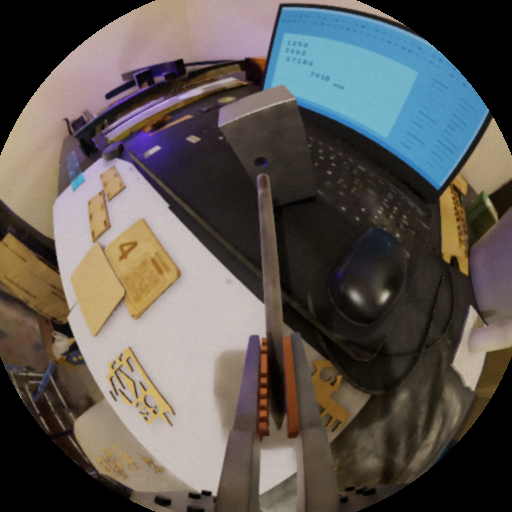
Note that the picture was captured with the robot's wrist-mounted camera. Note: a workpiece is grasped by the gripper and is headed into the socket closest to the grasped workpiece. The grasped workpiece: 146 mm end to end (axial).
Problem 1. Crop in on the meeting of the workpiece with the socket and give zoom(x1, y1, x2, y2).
zoom(220, 120, 320, 220)
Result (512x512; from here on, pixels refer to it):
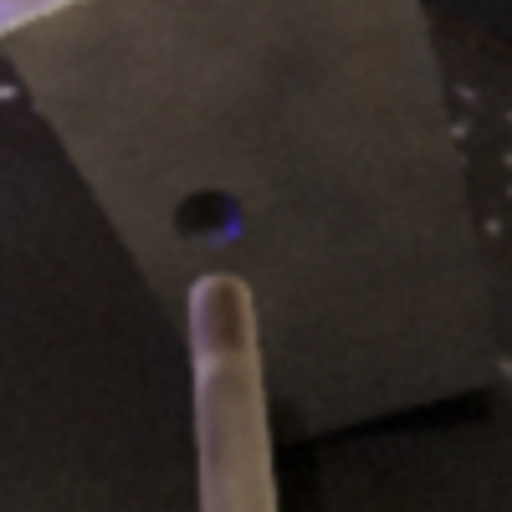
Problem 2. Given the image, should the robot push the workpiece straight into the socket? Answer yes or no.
No. Tilt the workpiece's tail end 4 degrees right, pivoting on its leading end. Then push it straight in.
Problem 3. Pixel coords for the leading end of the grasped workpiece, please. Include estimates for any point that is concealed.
[219, 296]
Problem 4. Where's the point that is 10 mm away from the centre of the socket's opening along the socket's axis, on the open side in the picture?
[218, 263]
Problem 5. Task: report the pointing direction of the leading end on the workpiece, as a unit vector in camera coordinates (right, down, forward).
[-0.04, -0.91, 0.40]
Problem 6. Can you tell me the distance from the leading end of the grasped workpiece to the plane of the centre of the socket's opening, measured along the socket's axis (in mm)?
16.8 mm
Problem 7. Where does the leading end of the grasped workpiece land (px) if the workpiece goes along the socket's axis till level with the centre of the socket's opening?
[203, 219]
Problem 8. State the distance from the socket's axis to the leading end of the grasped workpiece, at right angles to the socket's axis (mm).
0.7 mm
